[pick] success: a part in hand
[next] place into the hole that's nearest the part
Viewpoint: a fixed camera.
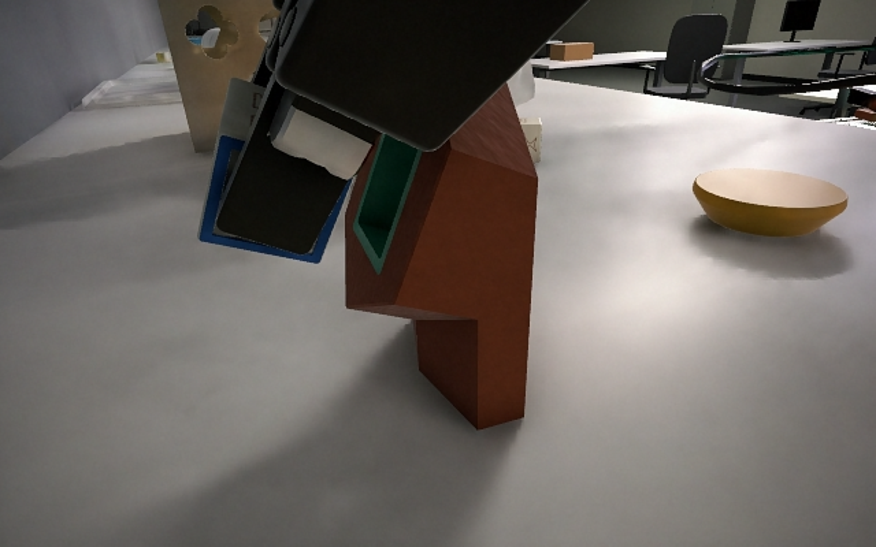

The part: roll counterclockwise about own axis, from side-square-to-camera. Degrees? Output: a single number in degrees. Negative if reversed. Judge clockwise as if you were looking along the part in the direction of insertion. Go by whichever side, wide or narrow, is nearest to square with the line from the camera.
-31
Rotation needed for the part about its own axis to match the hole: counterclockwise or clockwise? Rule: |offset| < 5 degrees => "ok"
counterclockwise
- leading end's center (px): (334, 188)
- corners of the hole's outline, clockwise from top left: (387, 126), (418, 147), (379, 260), (357, 221)
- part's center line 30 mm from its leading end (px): (214, 156)
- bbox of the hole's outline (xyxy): [357, 126, 418, 260]
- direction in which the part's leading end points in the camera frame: [0.89, 0.18, 0.43]
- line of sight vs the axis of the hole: 72 degrees
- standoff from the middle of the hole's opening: 13.7 mm
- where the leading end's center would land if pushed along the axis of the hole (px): (382, 201)
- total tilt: 1 degree
